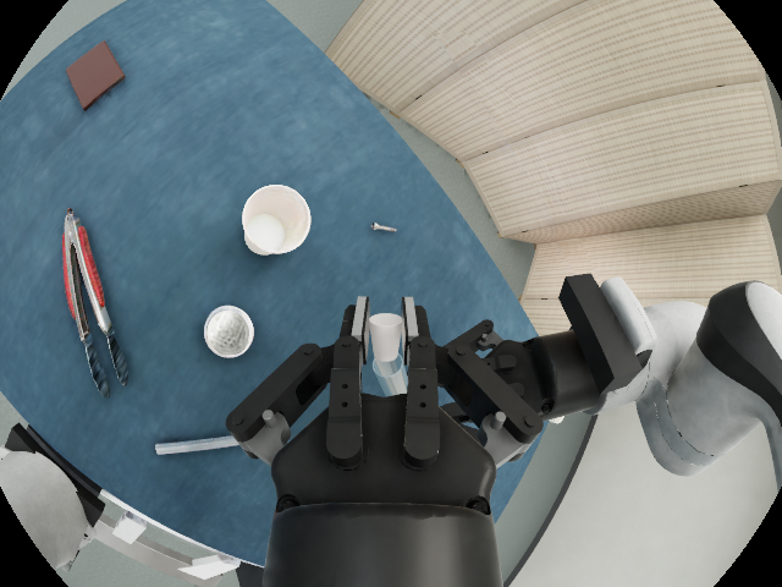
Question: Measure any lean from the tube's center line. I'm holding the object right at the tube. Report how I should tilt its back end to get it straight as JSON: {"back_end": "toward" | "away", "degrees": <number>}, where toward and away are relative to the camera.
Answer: {"back_end": "toward", "degrees": 26}
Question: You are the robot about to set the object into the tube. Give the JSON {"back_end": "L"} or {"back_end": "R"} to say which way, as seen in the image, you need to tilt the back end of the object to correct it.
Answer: {"back_end": "L"}
